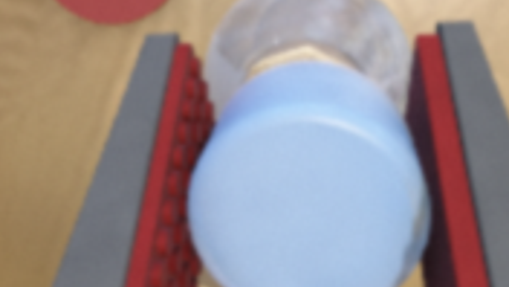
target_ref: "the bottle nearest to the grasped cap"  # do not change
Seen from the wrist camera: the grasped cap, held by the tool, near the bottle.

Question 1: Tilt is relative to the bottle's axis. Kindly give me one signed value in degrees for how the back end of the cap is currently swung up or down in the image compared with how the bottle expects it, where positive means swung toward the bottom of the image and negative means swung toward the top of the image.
+8°
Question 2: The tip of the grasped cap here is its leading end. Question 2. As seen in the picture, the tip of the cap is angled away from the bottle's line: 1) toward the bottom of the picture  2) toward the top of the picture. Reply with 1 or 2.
2
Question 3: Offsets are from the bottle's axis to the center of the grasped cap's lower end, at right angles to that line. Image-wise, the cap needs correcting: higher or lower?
Higher
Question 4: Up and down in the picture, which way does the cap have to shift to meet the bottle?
Up
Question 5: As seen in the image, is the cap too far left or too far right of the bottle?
Too far right
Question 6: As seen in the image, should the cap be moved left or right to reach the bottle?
Left
